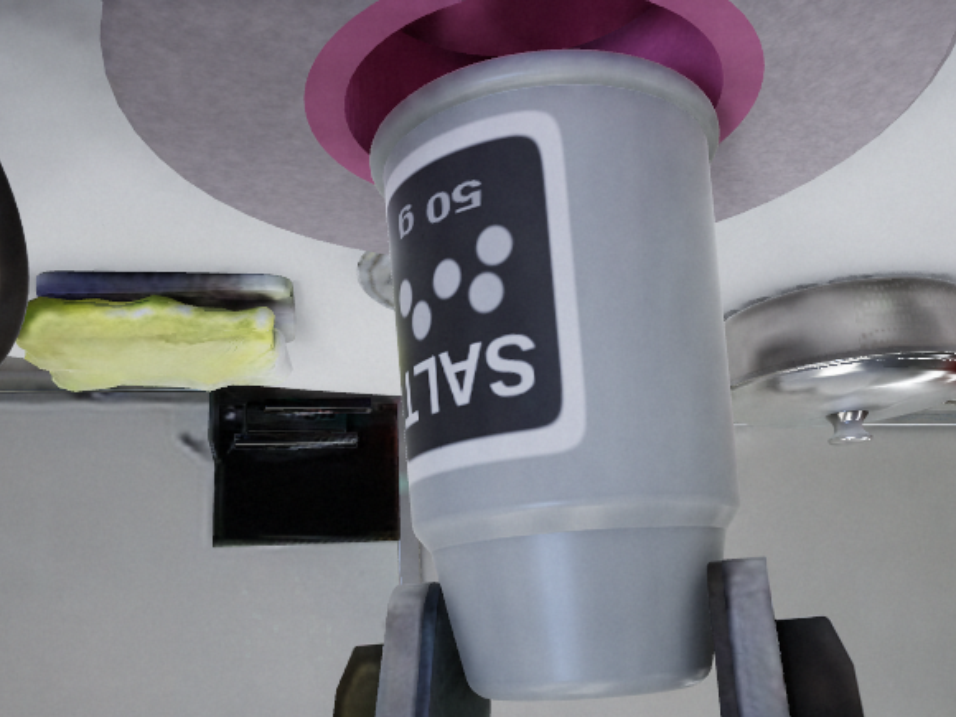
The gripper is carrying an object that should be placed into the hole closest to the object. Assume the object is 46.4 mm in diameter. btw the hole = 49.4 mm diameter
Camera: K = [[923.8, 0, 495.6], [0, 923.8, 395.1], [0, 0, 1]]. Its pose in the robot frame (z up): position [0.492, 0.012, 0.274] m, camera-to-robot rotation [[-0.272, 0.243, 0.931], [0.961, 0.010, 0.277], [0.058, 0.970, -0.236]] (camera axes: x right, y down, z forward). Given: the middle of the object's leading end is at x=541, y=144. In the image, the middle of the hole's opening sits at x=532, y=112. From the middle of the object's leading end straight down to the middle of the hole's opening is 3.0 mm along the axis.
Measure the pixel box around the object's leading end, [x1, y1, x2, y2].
[370, 40, 714, 217]
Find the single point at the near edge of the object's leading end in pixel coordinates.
x=534, y=42
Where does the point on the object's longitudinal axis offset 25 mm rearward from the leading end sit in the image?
x=557, y=320
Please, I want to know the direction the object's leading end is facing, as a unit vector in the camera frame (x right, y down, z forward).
[-0.07, -0.97, 0.24]
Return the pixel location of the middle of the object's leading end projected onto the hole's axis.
x=534, y=132
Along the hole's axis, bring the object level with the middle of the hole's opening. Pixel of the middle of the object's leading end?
x=540, y=124
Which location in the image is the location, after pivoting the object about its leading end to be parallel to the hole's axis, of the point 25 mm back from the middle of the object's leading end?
x=555, y=320
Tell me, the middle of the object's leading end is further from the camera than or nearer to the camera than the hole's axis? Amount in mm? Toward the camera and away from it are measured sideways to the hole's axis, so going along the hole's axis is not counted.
3 mm further
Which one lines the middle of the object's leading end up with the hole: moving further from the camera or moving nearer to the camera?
Nearer
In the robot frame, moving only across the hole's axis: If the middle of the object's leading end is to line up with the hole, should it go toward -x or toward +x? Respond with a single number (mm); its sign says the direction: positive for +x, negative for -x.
-3
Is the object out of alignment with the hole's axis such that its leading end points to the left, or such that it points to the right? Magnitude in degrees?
0.5 deg left
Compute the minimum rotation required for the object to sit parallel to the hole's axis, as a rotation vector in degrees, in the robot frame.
[1, 0, 0]
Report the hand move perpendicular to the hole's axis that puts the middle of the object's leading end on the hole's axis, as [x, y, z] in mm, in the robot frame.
[-2.9, -2.0, 0.0]
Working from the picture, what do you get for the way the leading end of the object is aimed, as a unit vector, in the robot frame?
[0.00, -0.01, -1.00]
